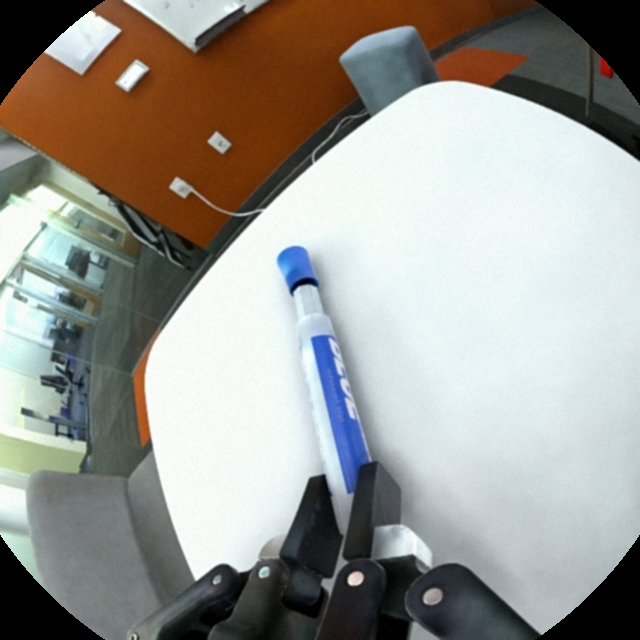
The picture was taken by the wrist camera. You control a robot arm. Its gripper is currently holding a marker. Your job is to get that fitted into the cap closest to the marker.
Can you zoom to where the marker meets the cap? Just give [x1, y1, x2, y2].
[250, 250, 360, 360]
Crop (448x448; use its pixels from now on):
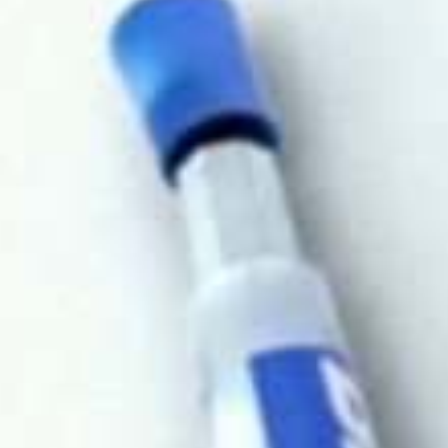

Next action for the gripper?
Tilt the marker's back end 6 degrees to the right, pivoting on its leading end. Shift the marker 0.002 m toward the viewer. Then push it straight in.

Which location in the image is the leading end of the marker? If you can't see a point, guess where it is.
[226, 175]

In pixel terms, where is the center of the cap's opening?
[220, 154]

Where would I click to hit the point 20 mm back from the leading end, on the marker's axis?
[257, 306]

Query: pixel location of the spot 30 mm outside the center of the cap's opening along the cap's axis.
[297, 350]

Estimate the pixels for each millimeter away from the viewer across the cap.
5.1

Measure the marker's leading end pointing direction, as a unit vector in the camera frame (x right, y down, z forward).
[-0.21, -0.81, 0.54]

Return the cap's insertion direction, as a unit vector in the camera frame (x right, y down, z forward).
[-0.31, -0.79, 0.53]

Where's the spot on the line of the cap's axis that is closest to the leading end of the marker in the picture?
[225, 167]

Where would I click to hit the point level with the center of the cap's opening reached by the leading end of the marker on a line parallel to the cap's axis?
[221, 162]

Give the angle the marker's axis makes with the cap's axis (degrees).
6
